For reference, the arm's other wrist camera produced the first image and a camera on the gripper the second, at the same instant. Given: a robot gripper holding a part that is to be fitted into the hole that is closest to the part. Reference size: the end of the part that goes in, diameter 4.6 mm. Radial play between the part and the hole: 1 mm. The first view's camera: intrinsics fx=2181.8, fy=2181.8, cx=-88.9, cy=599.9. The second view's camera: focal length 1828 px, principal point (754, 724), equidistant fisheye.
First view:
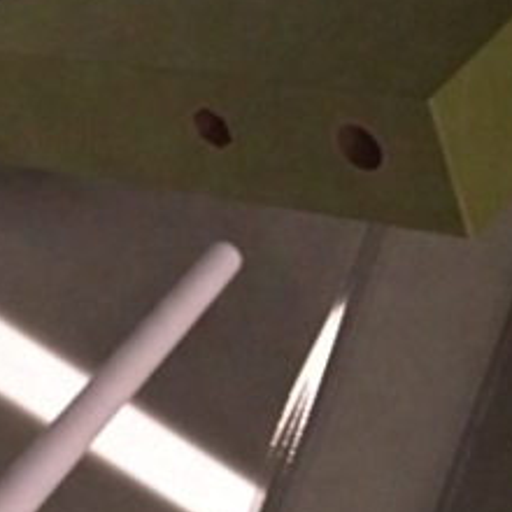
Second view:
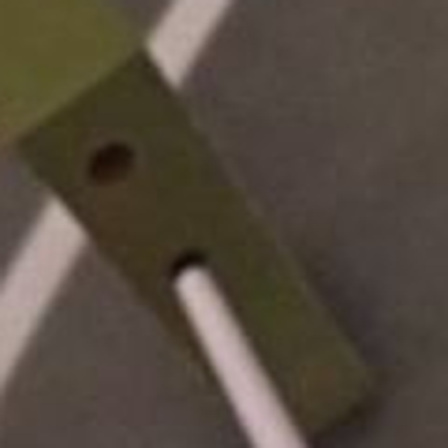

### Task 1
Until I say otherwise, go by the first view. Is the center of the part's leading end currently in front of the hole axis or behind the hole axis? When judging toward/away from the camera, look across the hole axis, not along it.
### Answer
behind
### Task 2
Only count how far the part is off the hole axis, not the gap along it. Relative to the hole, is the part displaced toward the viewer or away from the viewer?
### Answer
Away from the viewer
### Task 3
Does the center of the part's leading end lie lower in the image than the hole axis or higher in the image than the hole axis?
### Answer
higher
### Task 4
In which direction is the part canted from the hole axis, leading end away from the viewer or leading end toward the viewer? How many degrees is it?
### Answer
away, 9 degrees
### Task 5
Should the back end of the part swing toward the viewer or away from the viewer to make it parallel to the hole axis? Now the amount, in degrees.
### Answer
away, 9 degrees
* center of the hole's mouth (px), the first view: (359, 147)
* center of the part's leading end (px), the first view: (228, 252)
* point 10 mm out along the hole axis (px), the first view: (308, 197)
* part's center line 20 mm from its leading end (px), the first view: (139, 355)
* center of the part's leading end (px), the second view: (192, 280)
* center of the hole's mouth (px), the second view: (111, 163)
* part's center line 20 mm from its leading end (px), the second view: (244, 379)
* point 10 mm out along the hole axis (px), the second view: (141, 211)
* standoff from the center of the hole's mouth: 21.0 mm
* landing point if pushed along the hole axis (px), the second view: (126, 178)
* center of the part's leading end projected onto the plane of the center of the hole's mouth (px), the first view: (337, 147)
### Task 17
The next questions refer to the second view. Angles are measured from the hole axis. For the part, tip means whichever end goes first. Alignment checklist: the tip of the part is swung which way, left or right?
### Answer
right
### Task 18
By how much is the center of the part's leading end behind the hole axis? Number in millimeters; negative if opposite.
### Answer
3.5
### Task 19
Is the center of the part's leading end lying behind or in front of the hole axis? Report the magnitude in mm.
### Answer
behind, 3.5 mm
